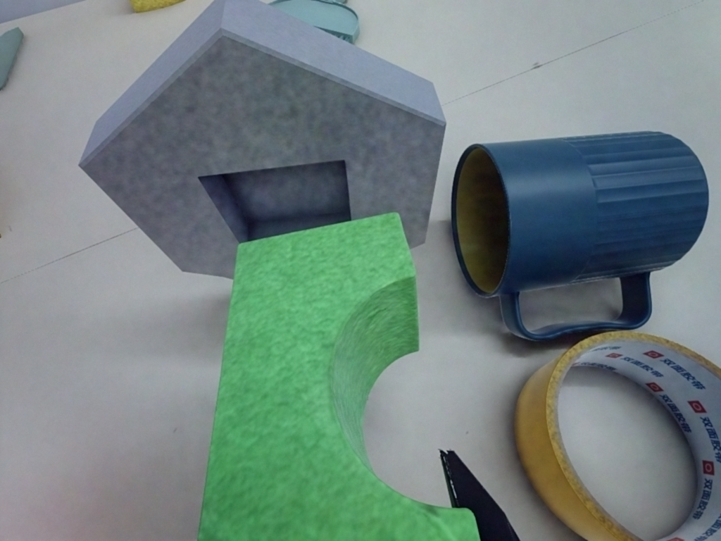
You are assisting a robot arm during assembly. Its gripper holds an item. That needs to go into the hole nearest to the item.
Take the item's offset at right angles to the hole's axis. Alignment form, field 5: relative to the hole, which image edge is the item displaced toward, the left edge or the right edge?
Right edge
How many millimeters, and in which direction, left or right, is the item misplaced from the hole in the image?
16.8 mm, right
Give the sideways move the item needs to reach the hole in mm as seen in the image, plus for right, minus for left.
-16.8 mm
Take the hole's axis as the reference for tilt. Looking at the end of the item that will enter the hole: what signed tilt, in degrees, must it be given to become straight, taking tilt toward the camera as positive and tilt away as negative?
8°
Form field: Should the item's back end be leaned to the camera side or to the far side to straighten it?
The back end should be leaned 8° to the far side.
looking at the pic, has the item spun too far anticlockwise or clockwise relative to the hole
anticlockwise
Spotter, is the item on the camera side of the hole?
Yes
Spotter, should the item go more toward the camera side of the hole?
No
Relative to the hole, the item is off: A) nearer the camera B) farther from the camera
A
